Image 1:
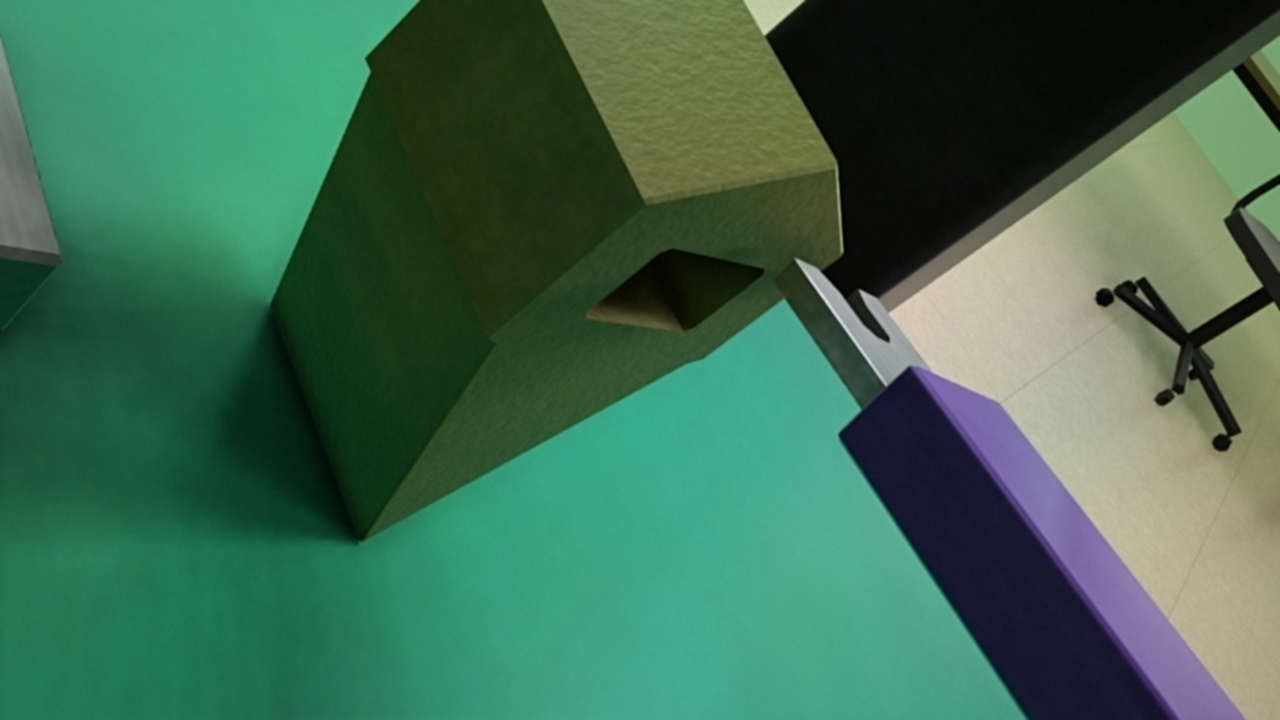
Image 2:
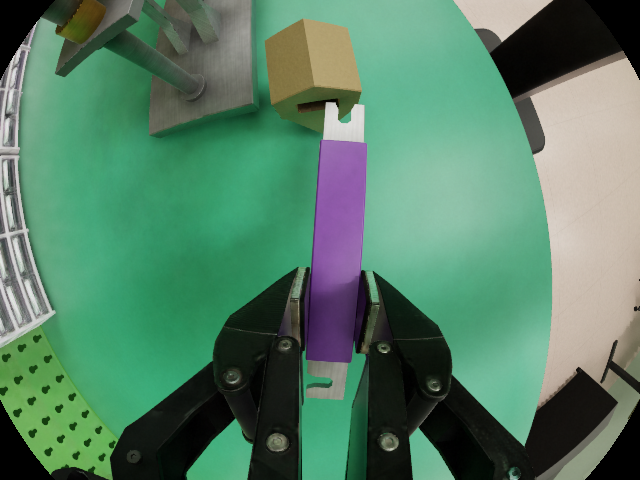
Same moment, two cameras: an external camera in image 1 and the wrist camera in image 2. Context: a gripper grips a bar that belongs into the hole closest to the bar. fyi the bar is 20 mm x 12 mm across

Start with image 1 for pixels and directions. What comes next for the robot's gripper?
Tilt the bar's back end 5° left and 15° to the far side, pivoting on its leading end. Move the bar 15.7 mm left and 6.5 mm to the near side. Then guide it straight in.
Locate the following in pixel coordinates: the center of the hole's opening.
(678, 293)
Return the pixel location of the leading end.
(825, 289)
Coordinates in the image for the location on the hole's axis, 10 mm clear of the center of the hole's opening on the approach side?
(714, 364)
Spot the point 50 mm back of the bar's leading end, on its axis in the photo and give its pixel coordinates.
(1069, 625)
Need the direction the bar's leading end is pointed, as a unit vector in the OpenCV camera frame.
[-0.41, -0.70, 0.59]
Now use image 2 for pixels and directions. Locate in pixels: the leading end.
(344, 105)
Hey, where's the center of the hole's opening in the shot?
(318, 105)
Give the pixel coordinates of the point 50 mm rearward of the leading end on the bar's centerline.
(339, 210)
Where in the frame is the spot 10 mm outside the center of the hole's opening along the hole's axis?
(320, 123)
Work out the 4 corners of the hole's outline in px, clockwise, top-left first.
(294, 104), (339, 98), (339, 107), (298, 113)
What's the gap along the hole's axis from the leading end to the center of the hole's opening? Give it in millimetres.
5.8 mm
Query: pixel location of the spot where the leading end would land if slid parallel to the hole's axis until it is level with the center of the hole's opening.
(342, 94)
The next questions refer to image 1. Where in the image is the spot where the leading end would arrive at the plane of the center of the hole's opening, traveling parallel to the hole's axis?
(804, 249)
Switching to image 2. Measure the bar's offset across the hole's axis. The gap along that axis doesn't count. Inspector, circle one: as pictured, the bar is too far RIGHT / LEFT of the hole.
Right
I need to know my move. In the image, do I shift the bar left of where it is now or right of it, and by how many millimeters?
Left of it, 12.9 mm
